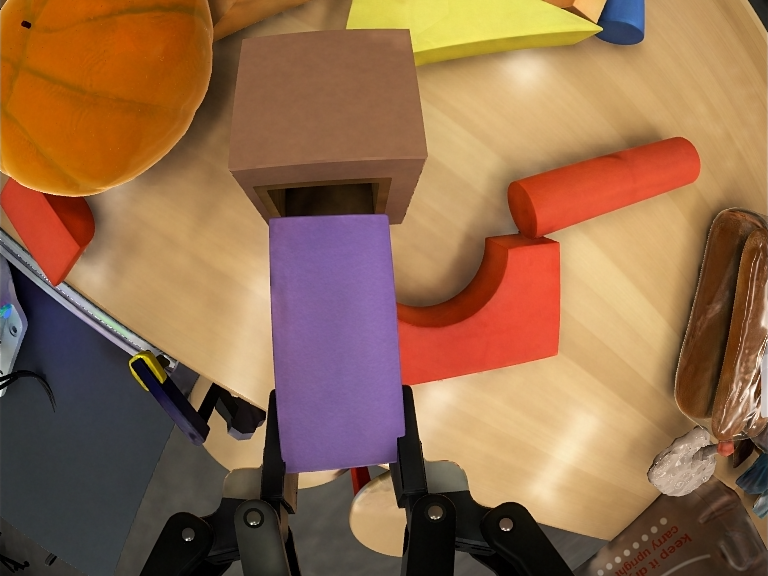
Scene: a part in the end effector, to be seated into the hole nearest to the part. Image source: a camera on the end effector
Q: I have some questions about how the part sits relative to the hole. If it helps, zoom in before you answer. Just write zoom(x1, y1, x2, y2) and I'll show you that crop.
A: zoom(90, 106, 560, 576)
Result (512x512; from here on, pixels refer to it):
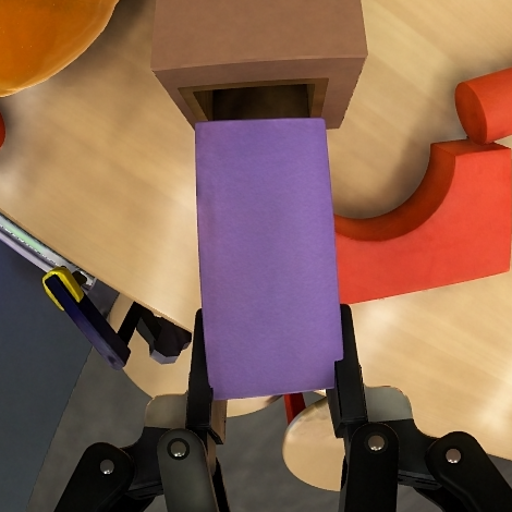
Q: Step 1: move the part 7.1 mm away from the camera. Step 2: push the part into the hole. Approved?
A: Not yet. Roll the part 7° counterclockwise, as seen from its tail end. Then make that move, and push it straight in.
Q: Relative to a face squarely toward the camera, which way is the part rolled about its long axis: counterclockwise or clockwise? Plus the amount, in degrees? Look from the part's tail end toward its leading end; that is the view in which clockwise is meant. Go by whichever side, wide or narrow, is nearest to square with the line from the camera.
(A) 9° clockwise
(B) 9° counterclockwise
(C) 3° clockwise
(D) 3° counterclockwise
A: C
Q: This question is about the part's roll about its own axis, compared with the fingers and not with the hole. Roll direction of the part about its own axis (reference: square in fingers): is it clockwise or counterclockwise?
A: clockwise
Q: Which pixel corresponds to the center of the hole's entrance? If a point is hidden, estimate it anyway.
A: (257, 108)
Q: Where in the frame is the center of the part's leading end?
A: (257, 138)
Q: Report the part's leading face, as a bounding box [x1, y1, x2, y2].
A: [194, 116, 325, 156]
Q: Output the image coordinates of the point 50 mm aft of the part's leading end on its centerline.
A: (268, 298)
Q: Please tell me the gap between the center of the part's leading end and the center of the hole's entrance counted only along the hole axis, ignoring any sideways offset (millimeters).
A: 12.6 mm
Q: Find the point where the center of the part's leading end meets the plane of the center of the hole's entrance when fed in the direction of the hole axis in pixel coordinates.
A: (256, 101)
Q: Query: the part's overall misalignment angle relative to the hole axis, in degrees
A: 1°
